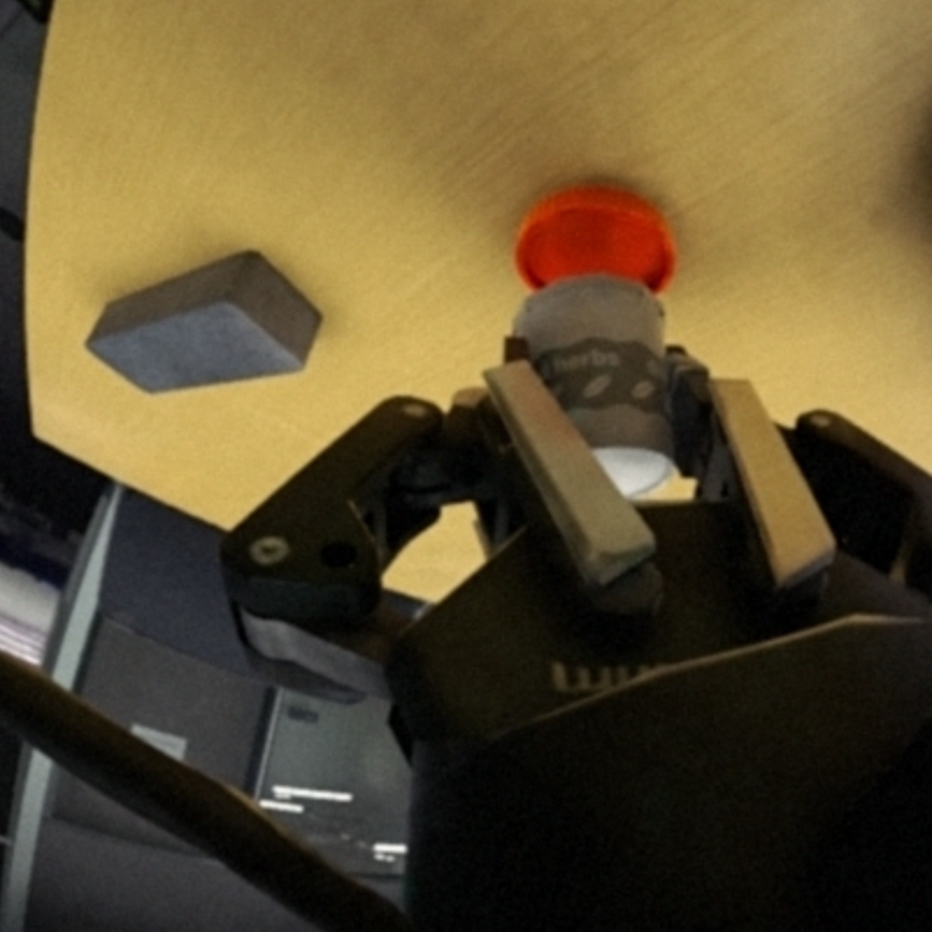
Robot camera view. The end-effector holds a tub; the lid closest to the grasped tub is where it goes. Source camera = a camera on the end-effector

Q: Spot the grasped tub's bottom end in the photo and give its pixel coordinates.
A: [588, 325]
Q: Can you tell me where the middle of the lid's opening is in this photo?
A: [595, 264]
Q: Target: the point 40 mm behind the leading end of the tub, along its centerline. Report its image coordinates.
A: [600, 446]
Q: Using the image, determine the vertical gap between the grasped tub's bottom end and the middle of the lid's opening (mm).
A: 23.6 mm
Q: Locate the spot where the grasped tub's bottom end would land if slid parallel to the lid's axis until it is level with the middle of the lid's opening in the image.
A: [592, 265]
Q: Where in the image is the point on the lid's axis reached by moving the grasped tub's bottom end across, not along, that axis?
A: [592, 324]
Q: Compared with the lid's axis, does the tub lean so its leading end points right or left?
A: Left
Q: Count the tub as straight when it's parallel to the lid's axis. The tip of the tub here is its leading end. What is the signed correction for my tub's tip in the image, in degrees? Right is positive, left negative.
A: 8°
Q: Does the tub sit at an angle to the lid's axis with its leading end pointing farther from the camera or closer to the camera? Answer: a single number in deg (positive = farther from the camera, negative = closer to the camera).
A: 1
